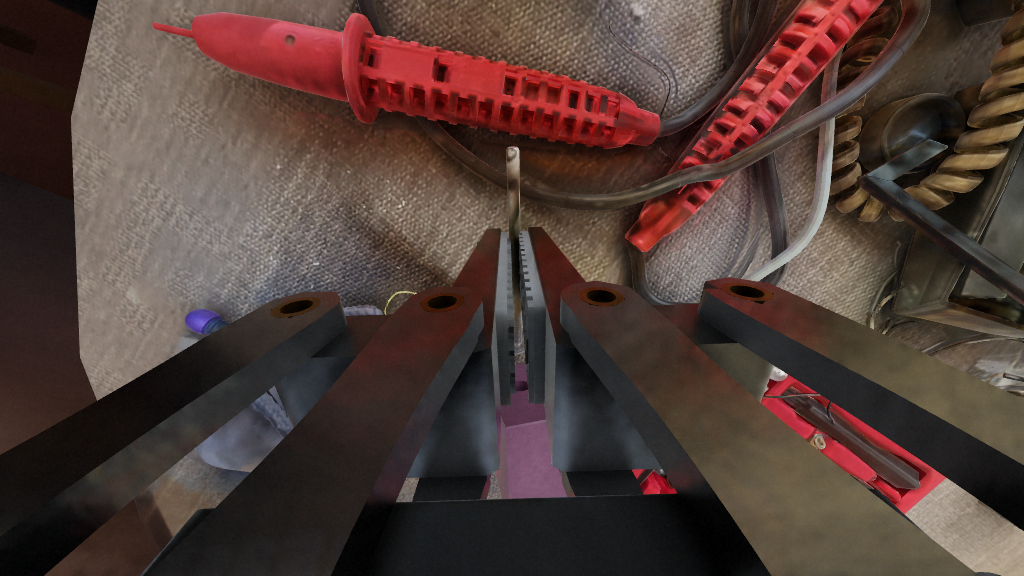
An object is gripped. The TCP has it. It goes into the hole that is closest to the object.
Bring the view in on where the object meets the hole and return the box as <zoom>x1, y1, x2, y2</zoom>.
<zoom>430, 250, 650, 470</zoom>
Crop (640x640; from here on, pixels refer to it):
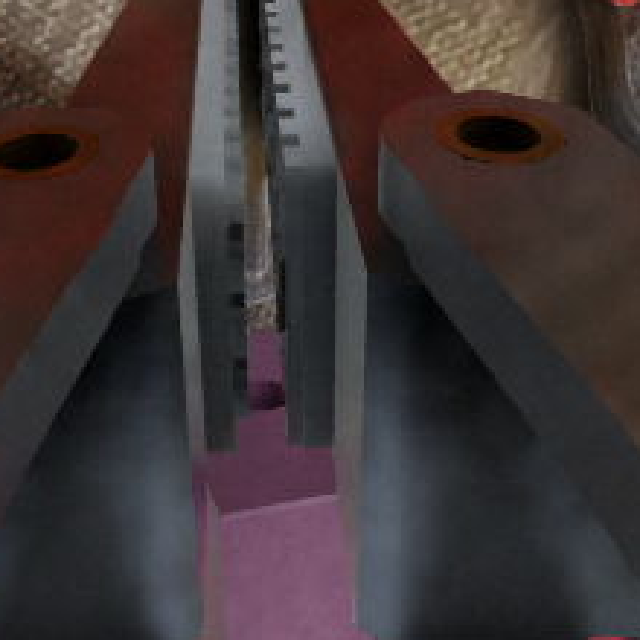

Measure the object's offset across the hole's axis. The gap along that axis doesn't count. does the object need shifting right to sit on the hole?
yes

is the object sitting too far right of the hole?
no

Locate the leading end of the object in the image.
(254, 292)

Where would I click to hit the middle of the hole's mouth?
(262, 395)

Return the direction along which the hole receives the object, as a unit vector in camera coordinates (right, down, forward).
[0.03, 0.97, 0.23]

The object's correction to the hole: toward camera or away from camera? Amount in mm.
Away from camera, 8 mm.

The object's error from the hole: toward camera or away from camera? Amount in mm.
Toward camera, 8 mm.

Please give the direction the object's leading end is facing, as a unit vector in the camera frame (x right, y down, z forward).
[0.03, 0.85, 0.52]

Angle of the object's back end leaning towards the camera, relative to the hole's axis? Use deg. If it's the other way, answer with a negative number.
18

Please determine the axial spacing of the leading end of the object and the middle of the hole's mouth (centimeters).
2.0

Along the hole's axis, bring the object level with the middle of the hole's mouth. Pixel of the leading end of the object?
(258, 426)
